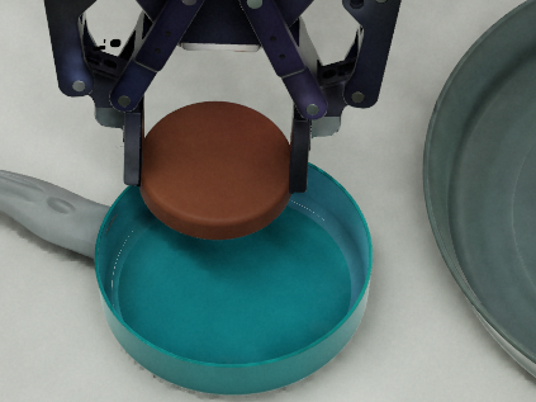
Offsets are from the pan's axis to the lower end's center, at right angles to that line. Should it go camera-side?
Yes.
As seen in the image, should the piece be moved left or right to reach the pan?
Right
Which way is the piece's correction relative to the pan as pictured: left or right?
Right
